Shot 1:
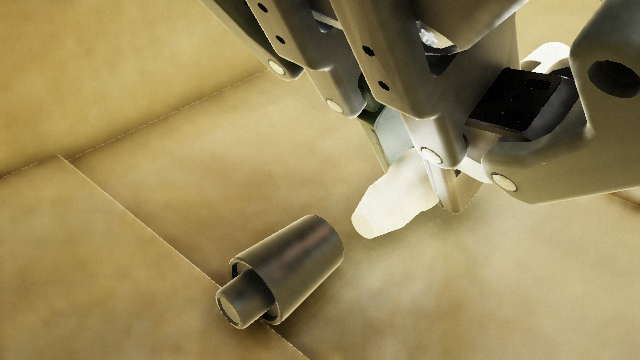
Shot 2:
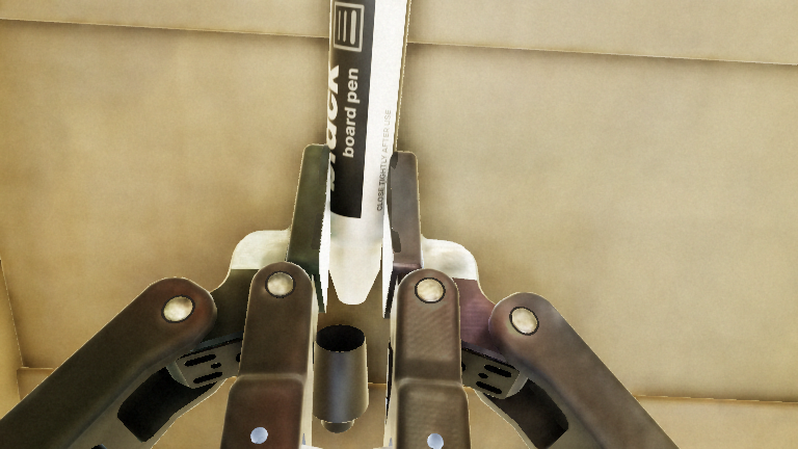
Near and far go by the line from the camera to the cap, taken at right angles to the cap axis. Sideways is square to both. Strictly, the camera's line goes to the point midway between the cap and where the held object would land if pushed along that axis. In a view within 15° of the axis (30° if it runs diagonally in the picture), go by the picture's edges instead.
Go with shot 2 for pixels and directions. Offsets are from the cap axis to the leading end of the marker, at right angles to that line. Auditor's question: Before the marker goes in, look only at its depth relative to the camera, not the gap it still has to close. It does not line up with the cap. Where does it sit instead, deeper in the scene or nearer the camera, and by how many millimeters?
Deeper in the scene, 1.9 mm
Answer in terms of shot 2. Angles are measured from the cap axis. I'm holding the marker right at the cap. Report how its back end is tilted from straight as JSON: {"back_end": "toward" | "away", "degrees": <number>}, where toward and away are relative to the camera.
{"back_end": "toward", "degrees": 4}
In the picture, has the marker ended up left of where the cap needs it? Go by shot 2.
No
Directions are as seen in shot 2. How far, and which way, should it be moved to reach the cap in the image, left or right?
3.1 mm left
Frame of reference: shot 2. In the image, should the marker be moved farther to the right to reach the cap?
No
